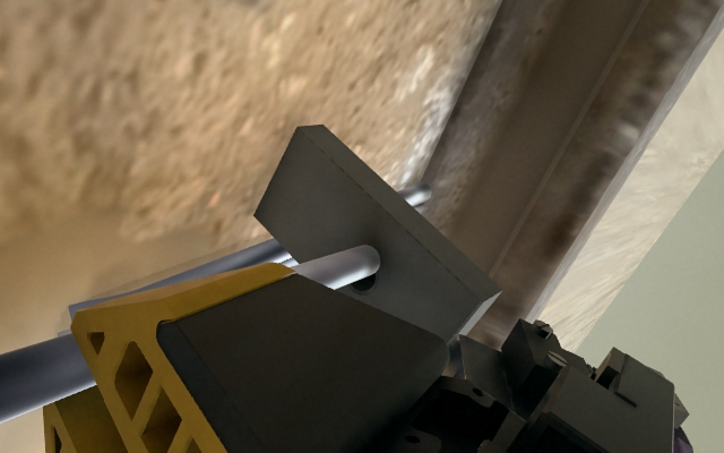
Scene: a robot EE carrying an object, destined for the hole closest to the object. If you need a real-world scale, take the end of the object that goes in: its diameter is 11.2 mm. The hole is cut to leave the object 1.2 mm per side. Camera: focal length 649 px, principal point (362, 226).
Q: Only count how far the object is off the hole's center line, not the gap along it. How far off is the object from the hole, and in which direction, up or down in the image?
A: 3.9 mm up

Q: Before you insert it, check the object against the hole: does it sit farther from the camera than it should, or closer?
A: Closer

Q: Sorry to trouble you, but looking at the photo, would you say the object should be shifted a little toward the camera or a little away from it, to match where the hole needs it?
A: away

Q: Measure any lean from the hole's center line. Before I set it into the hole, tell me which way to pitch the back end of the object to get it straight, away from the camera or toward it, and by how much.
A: Away from the camera by 10°
